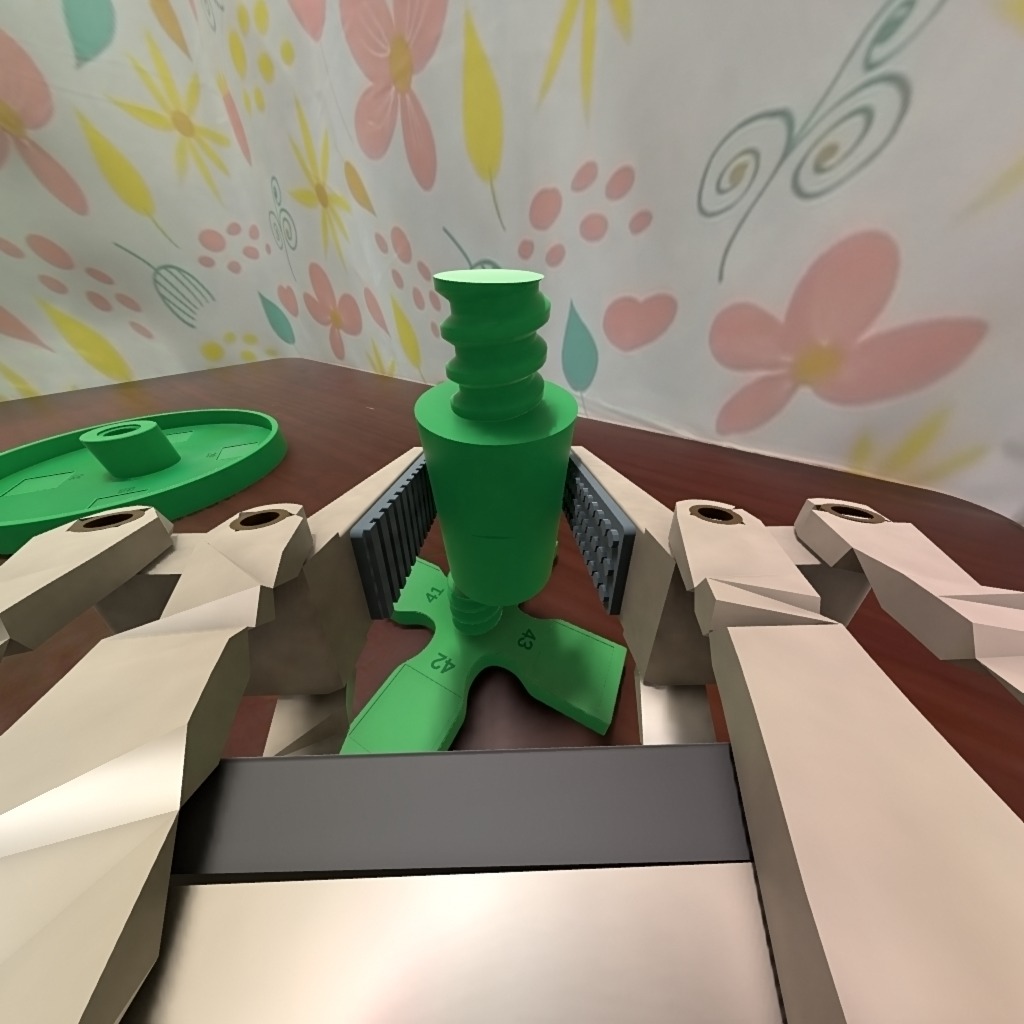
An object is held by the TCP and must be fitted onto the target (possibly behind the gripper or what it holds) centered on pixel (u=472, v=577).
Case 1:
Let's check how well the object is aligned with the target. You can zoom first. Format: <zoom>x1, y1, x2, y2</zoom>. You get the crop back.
<zoom>310, 320, 650, 660</zoom>
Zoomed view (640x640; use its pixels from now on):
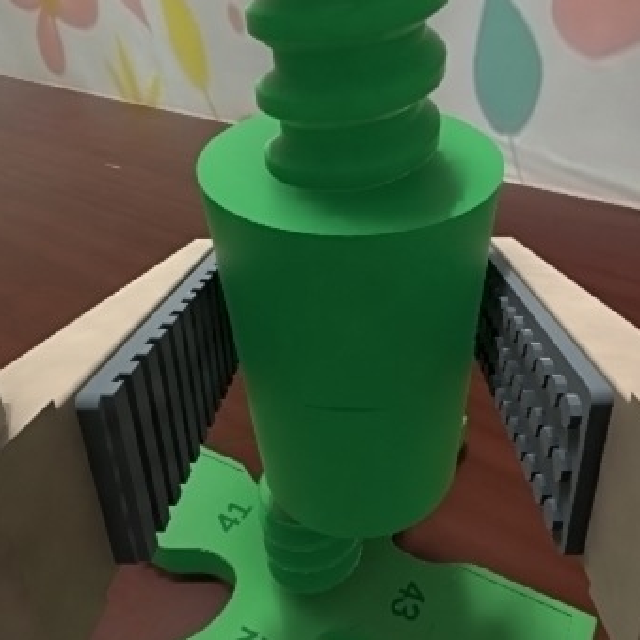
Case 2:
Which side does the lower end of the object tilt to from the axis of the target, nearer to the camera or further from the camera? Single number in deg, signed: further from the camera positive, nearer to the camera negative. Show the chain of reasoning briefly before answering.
If it were straight, the object would be seen about 44° from end-on
It's seen about 37° from end-on
Its back end leans 44 - 37 = 7° nearer to the camera, so its lower end points further from the camera
=> 7
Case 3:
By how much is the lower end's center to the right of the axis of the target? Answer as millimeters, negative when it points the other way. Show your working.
Lower end at (360, 451), target at (306, 484)
Gap along the axis ≈ 7.1 mm
Pushed straight on, it lands at (360, 473)
Its miss has a component of 54.5 px to the right
Scale that way ≈ 4.46 px/mm
Offset = 54.5 / 4.46 = 12.2 mm
=> 12.2
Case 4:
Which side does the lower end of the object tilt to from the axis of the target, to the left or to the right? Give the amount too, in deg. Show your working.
Lower end at (360, 451)
50 mm back along its center line: (354, 259)
If it were straight, that would be at (356, 241)
The difference has a component of 3.9 px to the left
At about 6.12 px/mm, that's 3.9 / 6.12 = 0.6 mm
Its back end leans asin(0.6 / 50) = 1° that way, so its lower end points to the right
=> 1 degree right
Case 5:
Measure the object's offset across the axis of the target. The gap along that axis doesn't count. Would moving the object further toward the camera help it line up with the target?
Yes
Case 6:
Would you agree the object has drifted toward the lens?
No
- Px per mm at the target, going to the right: 4.5
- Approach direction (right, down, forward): [-0.01, 0.80, 0.61]
